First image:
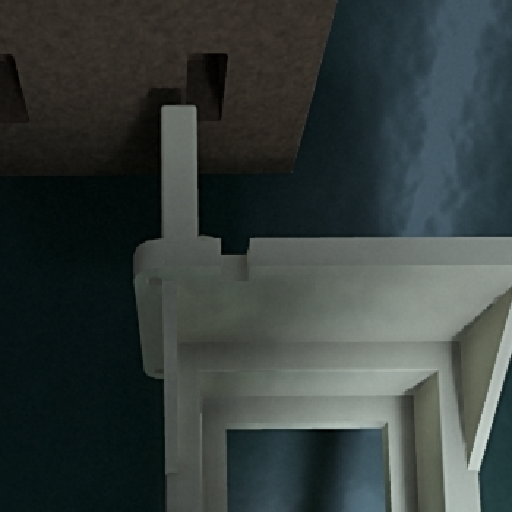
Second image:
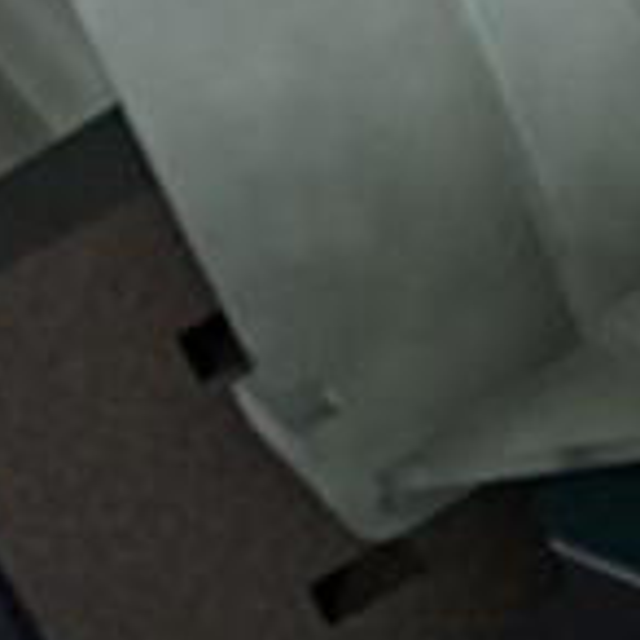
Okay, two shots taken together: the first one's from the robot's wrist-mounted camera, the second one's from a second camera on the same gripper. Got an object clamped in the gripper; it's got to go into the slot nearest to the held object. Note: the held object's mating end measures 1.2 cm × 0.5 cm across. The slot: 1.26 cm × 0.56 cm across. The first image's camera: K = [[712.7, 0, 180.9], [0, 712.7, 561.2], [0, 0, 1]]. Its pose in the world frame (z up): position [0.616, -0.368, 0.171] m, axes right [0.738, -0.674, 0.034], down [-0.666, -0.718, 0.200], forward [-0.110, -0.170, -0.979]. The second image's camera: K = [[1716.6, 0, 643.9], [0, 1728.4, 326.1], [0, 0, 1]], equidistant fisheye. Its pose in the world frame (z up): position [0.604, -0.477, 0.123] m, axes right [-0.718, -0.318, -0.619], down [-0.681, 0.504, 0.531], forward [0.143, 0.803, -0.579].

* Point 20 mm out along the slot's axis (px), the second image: [308, 387]
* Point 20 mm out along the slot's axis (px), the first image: [210, 216]

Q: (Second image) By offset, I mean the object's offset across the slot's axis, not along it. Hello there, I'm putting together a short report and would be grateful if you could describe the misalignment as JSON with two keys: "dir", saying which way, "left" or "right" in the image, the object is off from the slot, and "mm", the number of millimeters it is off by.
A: {"dir": "right", "mm": 3.1}
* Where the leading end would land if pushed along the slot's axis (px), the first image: [177, 98]
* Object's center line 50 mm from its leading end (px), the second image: [536, 578]
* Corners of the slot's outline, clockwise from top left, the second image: [174, 335], [292, 270], [316, 321], [200, 386]
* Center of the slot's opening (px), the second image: [246, 328]

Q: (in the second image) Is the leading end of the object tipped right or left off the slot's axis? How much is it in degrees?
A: Left, 1°
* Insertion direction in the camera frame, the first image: [-0.03, -0.99, 0.13]

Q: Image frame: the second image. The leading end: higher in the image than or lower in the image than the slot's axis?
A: Lower

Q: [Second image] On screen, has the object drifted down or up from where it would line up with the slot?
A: Down
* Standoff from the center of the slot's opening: 0.0057 m
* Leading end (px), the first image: [178, 133]
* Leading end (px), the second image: [297, 371]
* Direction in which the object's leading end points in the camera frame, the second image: [-0.49, -0.25, 0.83]
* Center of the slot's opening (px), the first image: [205, 89]
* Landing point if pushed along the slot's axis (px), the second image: [279, 355]
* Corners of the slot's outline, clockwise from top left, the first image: [187, 53], [228, 52], [221, 121], [184, 121]

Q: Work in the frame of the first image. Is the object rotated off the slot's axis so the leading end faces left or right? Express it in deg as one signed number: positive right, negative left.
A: 1

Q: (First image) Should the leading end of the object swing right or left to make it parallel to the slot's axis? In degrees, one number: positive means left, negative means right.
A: 1
